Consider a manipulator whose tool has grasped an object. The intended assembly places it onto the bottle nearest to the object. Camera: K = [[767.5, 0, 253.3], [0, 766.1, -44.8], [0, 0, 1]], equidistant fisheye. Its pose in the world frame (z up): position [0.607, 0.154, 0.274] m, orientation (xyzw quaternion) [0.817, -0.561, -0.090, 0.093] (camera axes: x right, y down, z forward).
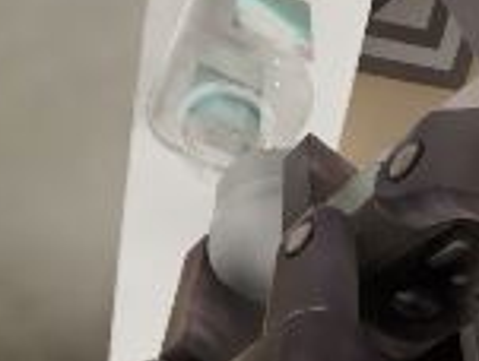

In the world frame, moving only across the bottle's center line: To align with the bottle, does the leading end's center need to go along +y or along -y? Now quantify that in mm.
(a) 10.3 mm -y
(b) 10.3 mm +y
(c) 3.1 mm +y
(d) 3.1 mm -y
b
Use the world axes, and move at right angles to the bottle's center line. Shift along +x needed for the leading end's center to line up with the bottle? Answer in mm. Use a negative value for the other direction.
-8.7
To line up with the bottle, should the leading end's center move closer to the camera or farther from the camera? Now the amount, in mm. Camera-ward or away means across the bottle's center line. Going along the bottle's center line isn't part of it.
Farther, 5.6 mm
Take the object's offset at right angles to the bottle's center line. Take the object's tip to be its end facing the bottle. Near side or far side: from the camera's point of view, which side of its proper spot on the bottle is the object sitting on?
Near side
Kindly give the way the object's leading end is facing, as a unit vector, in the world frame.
[-0.08, -0.01, -1.00]
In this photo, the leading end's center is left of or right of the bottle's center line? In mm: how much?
Right, 12.2 mm
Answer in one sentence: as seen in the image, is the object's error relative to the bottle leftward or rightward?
Its error is rightward.
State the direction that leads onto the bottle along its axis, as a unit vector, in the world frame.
[0.00, 0.00, -1.00]
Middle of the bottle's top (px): (220, 155)
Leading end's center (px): (275, 199)
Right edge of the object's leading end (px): (334, 204)
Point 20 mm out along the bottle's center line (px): (212, 203)
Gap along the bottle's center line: 24.8 mm
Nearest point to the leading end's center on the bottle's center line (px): (209, 217)
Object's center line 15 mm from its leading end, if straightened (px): (273, 245)
